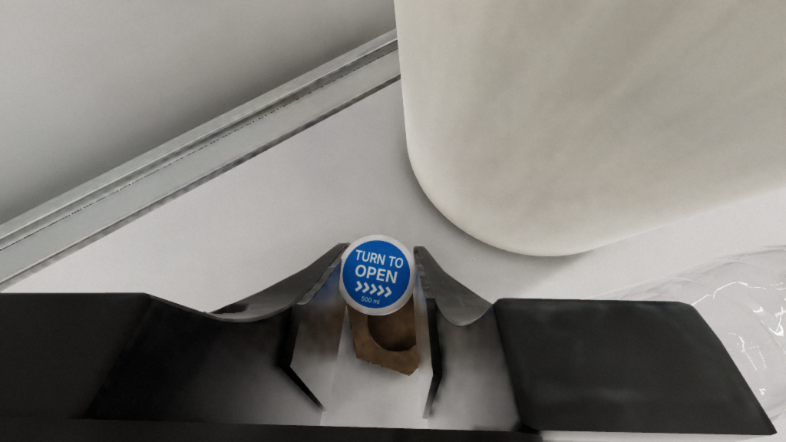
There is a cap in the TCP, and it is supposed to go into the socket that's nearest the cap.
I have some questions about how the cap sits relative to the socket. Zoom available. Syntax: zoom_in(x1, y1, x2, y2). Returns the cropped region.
zoom_in(310, 180, 510, 380)
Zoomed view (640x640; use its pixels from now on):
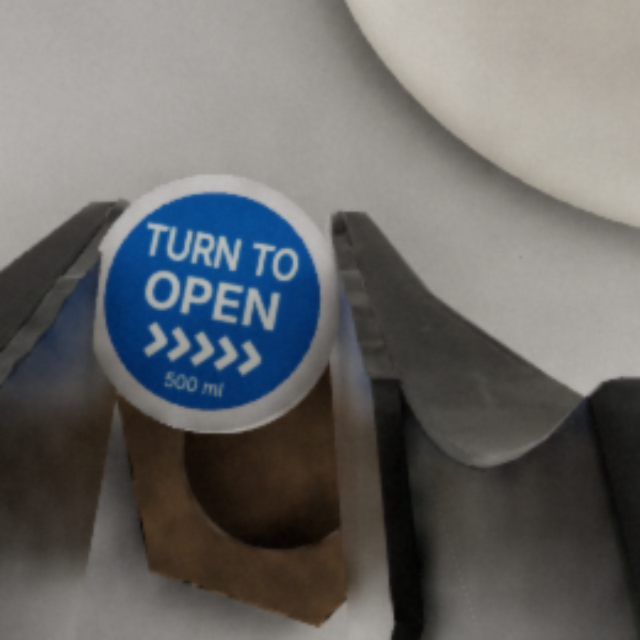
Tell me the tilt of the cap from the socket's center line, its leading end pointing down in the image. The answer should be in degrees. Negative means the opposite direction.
-3
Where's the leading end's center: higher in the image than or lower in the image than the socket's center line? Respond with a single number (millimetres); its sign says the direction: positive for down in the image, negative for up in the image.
-15.2
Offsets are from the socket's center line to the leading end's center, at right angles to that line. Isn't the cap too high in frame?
Yes
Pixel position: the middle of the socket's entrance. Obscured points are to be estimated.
(277, 444)
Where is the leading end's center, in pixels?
(222, 313)
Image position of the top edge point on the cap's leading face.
(223, 200)
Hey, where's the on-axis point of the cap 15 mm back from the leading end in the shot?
(213, 301)
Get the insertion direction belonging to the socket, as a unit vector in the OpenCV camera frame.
[0.03, 0.31, 0.95]
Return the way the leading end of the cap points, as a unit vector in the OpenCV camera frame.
[0.03, 0.26, 0.96]
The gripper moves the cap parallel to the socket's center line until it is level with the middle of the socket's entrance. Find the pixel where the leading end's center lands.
(236, 346)
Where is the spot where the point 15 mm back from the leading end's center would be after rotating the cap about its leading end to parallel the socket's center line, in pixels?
(214, 293)
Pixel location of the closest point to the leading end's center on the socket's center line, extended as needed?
(273, 434)
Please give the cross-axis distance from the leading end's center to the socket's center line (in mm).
16.5 mm
